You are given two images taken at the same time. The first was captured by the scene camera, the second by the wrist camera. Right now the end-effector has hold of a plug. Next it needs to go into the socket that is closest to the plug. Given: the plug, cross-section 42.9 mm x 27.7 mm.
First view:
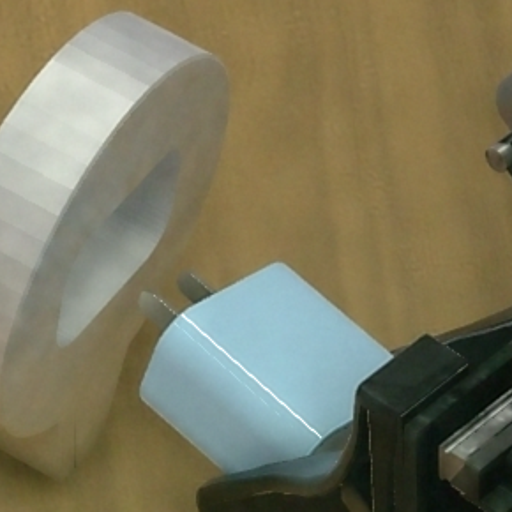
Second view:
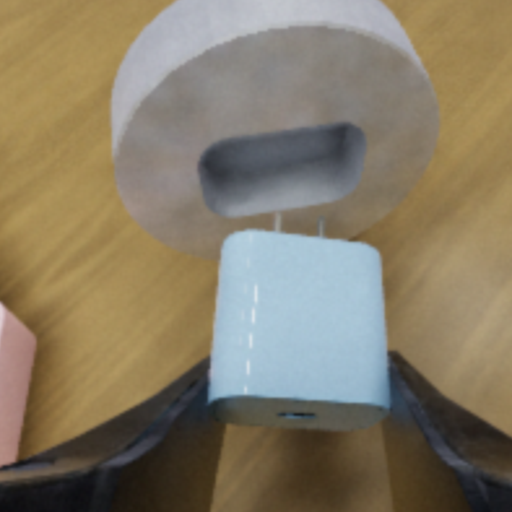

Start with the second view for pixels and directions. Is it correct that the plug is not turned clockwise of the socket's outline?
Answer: No
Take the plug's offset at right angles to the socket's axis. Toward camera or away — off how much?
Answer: 8 mm away from the camera.
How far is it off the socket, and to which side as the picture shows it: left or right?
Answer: 1 mm to the right
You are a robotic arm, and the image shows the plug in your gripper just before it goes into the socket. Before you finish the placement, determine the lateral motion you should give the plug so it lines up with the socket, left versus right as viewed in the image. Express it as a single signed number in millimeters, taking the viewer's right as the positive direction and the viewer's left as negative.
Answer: -1 mm
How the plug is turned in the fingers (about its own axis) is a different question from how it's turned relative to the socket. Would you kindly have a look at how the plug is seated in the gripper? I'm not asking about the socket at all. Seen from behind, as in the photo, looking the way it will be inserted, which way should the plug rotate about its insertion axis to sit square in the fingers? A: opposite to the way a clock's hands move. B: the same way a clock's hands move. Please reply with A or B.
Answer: A
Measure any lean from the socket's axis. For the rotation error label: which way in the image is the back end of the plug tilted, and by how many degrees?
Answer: Left, 13°
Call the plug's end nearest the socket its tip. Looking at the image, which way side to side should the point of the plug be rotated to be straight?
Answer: Left
